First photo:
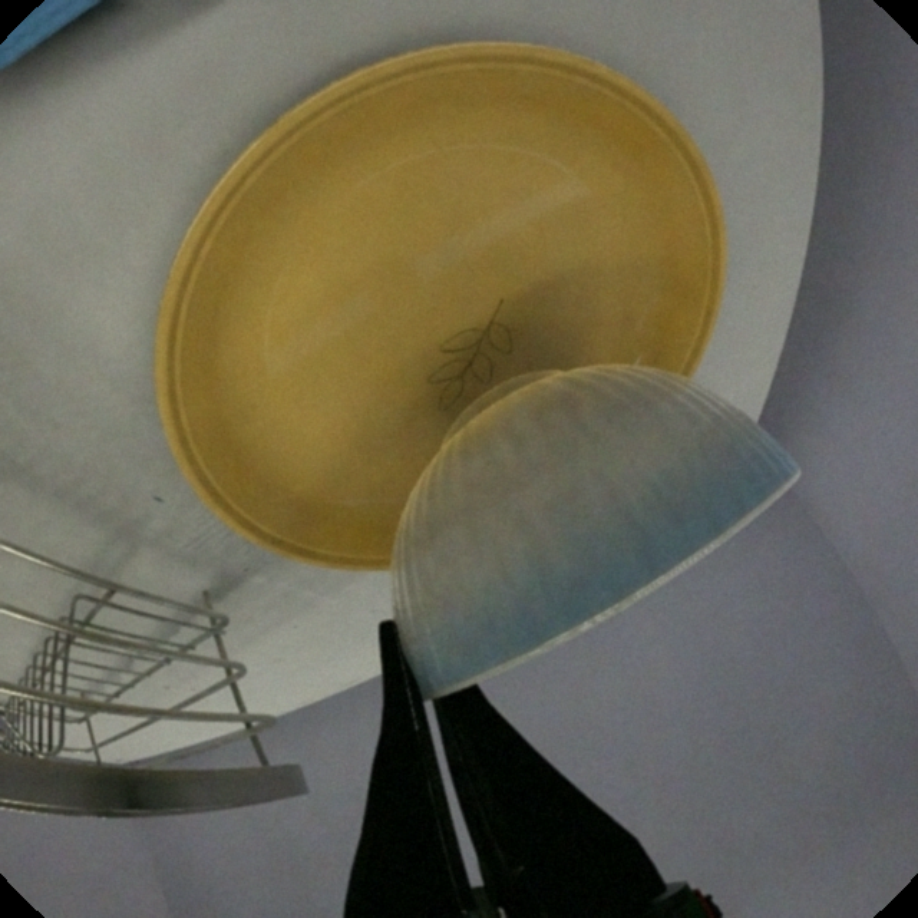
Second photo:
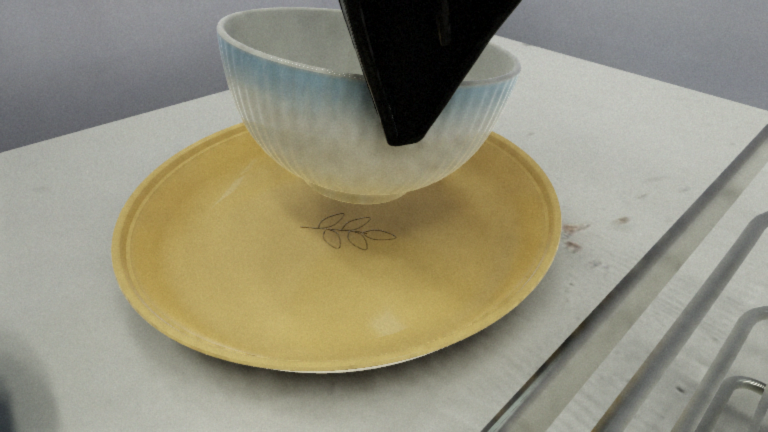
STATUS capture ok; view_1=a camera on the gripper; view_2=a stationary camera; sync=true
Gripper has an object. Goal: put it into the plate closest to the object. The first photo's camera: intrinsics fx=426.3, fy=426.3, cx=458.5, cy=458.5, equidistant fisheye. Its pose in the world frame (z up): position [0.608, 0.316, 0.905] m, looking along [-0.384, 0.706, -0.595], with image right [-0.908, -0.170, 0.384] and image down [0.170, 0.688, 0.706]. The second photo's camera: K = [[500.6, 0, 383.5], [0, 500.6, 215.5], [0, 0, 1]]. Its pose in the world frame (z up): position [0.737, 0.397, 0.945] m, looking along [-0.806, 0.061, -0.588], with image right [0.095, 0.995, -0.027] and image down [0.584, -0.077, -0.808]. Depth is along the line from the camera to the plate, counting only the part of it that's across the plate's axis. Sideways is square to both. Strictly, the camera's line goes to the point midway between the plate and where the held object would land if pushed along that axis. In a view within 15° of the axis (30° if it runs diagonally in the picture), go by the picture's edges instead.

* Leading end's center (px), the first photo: (510, 423)
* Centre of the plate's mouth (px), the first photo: (503, 395)
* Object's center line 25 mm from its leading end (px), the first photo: (550, 488)
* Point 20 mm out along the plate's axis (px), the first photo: (535, 439)
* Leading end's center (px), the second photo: (356, 178)
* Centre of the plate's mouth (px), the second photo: (340, 191)
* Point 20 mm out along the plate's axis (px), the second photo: (336, 153)
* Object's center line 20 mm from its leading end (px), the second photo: (361, 138)
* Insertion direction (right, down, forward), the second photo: [0.03, 0.81, 0.59]
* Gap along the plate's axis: 0.48 cm
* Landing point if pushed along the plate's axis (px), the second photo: (357, 187)
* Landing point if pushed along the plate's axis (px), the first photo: (503, 413)

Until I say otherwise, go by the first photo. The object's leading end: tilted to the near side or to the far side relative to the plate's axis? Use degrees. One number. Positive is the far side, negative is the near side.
-10

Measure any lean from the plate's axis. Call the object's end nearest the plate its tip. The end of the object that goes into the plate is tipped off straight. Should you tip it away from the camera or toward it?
away

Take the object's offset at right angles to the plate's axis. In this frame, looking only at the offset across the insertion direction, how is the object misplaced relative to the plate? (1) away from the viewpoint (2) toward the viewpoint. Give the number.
1

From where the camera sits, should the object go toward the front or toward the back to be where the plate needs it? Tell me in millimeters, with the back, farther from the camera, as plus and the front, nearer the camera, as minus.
-7.7 mm
